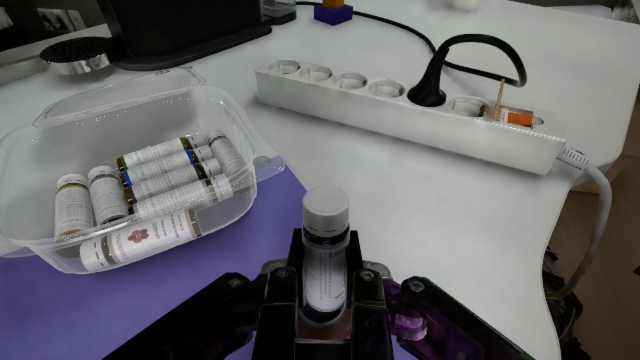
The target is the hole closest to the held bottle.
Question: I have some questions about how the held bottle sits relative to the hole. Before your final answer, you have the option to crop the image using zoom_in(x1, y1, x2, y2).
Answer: zoom_in(260, 170, 420, 330)
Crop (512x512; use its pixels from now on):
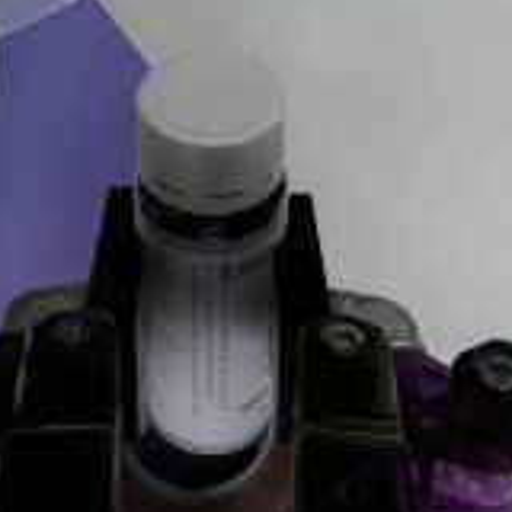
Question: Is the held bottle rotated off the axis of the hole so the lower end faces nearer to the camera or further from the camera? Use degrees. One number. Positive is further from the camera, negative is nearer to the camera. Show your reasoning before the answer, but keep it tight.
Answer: If it were straight, the held bottle would be seen about 26° from end-on
It's seen about 33° from end-on
Its upper end leans 33 - 26 = 7° further from the camera, so its lower end points nearer to the camera
Answer: -7
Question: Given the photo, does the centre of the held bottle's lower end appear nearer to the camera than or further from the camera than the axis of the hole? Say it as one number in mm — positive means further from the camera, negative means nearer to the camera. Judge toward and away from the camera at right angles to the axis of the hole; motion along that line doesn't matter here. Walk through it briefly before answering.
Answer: Lower end at (210, 407), hole at (197, 416)
Gap along the axis ≈ 2.2 mm
Pushed straight in, it lands at (210, 413)
Its miss has a component of 3.3 px further from the camera
Scale that way ≈ 5.13 px/mm
Offset = 3.3 / 5.13 = 0.6 mm
Answer: 0.6
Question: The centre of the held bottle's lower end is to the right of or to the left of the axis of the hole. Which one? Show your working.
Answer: Lower end at (210, 407), hole at (197, 416)
Gap along the axis ≈ 2.2 mm
Pushed straight in, it lands at (210, 413)
Its miss has a component of 12.5 px to the right
Scale that way ≈ 5.35 px/mm
Offset = 12.5 / 5.35 = 2.3 mm
Answer: right
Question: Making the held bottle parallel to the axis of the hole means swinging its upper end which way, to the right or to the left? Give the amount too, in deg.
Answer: right, 1 deg
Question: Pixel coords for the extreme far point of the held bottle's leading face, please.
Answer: (210, 354)
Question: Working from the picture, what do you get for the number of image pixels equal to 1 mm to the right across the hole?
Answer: 5.4
